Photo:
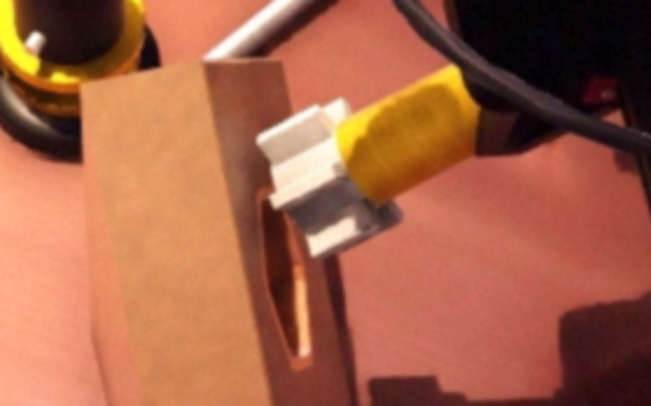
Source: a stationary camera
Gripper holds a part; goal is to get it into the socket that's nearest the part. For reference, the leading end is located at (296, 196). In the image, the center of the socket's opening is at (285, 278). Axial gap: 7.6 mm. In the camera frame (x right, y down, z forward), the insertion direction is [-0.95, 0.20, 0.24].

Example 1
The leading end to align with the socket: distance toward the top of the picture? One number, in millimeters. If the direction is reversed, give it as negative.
-17.4
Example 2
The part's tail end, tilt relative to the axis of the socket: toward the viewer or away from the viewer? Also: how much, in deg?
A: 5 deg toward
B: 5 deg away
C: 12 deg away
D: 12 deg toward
D
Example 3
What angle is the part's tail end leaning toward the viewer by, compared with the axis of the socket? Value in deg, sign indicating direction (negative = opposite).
12
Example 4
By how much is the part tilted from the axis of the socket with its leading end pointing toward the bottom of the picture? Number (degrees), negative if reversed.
15
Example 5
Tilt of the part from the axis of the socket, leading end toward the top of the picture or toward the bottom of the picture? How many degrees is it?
15 deg down
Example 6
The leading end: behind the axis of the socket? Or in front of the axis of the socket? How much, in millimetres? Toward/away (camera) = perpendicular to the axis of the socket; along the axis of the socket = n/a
Hard to tell from this view: probably between 15.0 mm in front and 3.0 mm in front. I'd look again from closer, or from another side.
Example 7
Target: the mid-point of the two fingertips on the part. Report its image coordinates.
(494, 113)
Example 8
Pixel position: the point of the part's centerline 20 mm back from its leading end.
(370, 157)
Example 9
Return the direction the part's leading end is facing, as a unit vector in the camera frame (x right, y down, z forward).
[-0.79, 0.44, 0.42]
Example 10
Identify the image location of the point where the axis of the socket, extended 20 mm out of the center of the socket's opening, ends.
(371, 261)
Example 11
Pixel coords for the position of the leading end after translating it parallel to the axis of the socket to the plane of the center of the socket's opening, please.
(263, 203)
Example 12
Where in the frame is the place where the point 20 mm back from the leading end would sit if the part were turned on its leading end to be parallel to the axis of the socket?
(383, 179)
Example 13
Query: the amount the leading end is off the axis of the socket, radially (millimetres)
18.9
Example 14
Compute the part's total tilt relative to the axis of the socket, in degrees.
19
